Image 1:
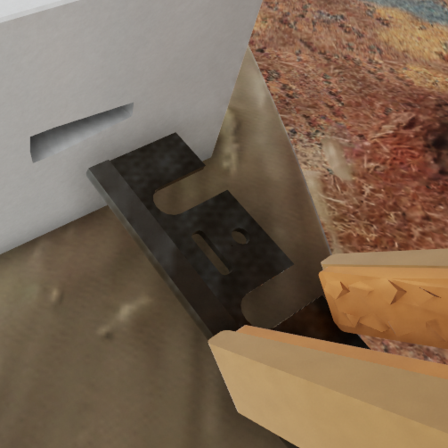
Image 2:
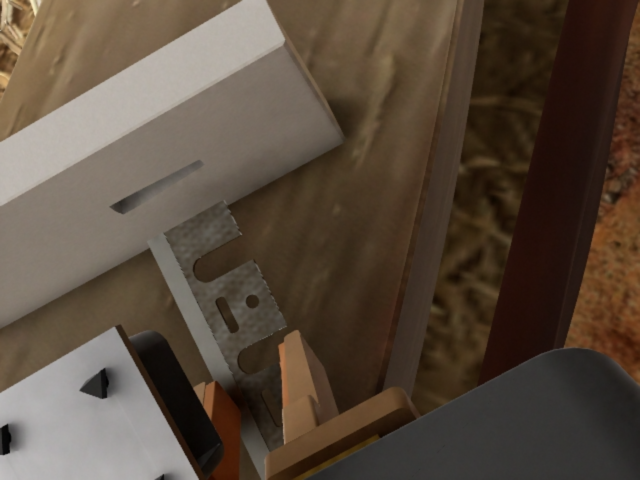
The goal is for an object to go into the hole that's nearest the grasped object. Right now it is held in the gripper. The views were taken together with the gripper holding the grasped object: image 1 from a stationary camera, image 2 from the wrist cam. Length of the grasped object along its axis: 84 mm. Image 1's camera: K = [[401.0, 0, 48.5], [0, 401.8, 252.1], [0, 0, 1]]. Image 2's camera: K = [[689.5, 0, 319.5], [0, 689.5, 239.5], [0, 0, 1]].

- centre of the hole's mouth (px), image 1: (83, 130)
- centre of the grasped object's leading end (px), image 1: (131, 152)
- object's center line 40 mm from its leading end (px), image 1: (252, 300)
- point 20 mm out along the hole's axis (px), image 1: (133, 176)
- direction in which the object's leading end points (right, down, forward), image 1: [-0.50, -0.79, 0.36]
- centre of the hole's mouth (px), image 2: (158, 187)
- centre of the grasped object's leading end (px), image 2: (185, 221)
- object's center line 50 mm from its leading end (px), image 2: (266, 385)
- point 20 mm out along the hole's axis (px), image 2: (181, 247)
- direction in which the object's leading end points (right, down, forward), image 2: [-0.46, -0.88, 0.13]
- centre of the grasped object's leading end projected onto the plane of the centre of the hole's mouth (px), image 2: (169, 179)
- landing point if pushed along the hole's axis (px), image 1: (97, 122)
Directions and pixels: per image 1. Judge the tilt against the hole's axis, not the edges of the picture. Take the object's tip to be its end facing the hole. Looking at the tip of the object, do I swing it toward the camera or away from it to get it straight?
Away
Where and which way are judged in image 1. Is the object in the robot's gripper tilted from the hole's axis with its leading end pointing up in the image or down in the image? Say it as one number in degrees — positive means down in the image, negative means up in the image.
-8
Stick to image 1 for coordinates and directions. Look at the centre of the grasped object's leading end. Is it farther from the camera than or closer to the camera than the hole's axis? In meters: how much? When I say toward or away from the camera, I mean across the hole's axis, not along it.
farther, 0.002 m
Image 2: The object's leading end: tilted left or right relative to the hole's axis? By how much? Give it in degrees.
left, 5°
